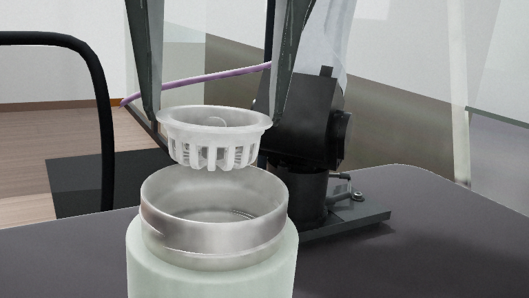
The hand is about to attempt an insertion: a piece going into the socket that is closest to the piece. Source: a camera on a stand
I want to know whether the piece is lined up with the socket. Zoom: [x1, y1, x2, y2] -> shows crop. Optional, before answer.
[90, 10, 350, 270]
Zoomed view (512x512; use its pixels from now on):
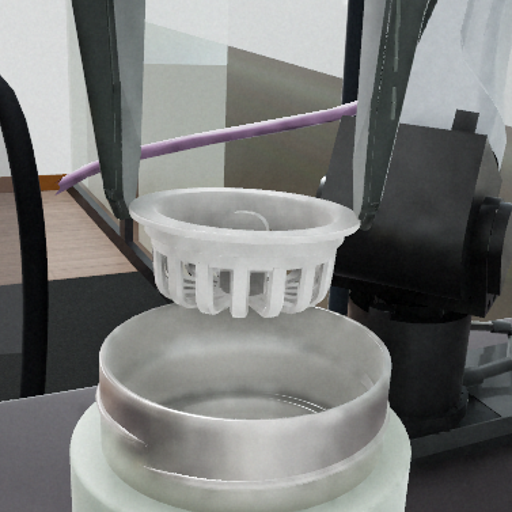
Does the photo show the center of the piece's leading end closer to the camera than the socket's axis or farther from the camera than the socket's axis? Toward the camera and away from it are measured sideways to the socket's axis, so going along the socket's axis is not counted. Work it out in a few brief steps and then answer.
Bottom at [242, 296], socket at [248, 349]
Gap along the axis ≈ 3.5 mm
Pushed straight in, it lands at [241, 313]
Its miss has a component of 35.5 px farther from the camera
Scale that way ≈ 2.23 px/mm
Offset = 35.5 / 2.23 = 15.9 mm
Answer: Farther
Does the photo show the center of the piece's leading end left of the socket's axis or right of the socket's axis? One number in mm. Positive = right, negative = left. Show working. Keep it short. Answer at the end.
Bottom at [242, 296], socket at [248, 349]
Gap along the axis ≈ 3.5 mm
Pushed straight in, it lands at [241, 313]
Its miss has a component of 8.3 px left
Scale that way ≈ 5.48 px/mm
Offset = 8.3 / 5.48 = 1.5 mm
Answer: -1.5
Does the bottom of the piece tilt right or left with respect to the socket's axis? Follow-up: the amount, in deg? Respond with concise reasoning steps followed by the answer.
Bottom at [242, 296]
10 mm back along its center line: [245, 245]
If it were straight, that would be at [244, 247]
The difference has a component of 0.6 px right
At about 5.37 px/mm, that's 0.6 / 5.37 = 0.1 mm
Its top leans asin(0.1 / 10) = 1° that way, so its bottom points left
Answer: Left, 1°
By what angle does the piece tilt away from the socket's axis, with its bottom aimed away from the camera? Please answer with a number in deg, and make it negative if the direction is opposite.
-4
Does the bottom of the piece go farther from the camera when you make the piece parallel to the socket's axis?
Yes
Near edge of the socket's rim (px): [246, 419]
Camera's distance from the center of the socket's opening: 14.6 cm
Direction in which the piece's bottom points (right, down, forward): [-0.08, 0.96, 0.27]
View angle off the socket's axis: 65°
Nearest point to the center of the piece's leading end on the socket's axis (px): [249, 331]
